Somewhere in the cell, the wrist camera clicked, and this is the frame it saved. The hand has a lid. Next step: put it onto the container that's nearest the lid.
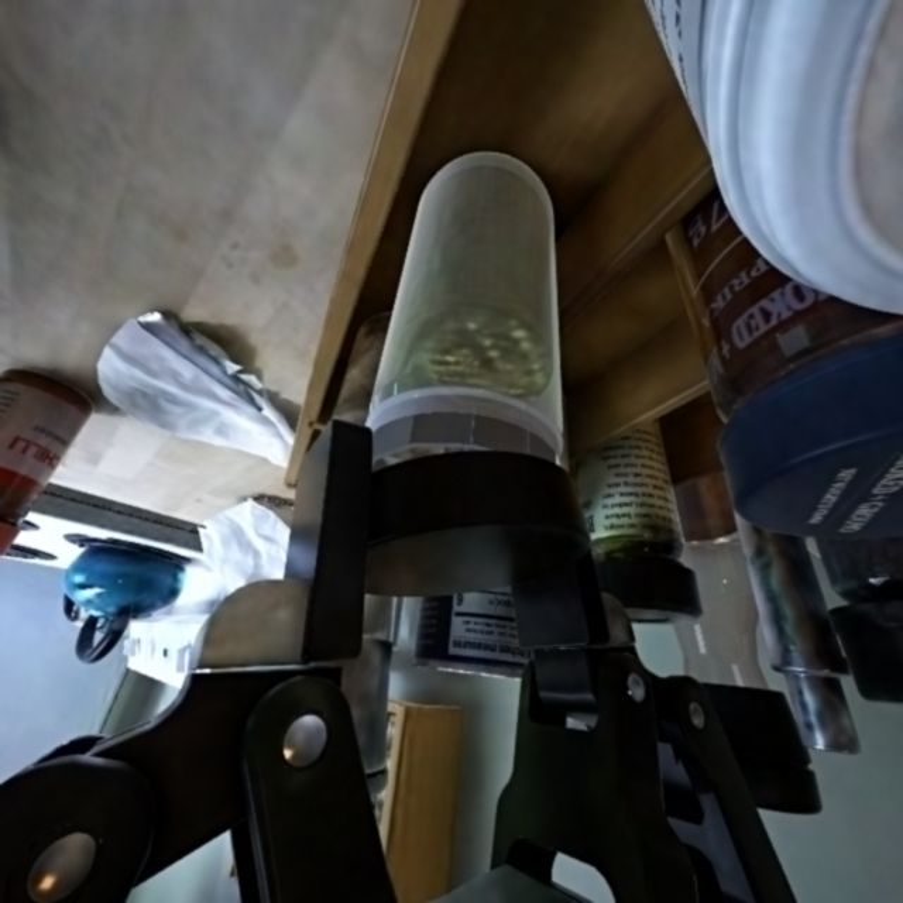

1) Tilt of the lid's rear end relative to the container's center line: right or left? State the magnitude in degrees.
Right, 12°
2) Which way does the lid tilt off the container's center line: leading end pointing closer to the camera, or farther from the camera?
Farther
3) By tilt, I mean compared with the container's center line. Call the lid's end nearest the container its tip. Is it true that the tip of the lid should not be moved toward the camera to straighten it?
No
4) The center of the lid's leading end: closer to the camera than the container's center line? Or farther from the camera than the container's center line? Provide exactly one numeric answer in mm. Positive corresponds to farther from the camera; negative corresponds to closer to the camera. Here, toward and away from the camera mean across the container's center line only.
-4
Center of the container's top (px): (457, 491)
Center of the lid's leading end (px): (454, 510)
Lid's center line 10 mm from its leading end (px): (460, 556)
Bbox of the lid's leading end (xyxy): [332, 447, 573, 548]
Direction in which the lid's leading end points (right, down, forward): [-0.11, -0.85, 0.51]
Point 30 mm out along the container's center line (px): (443, 634)
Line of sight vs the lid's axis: 68°
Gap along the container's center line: 6 mm
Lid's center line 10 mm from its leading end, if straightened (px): (449, 557)
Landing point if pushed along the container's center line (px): (457, 485)
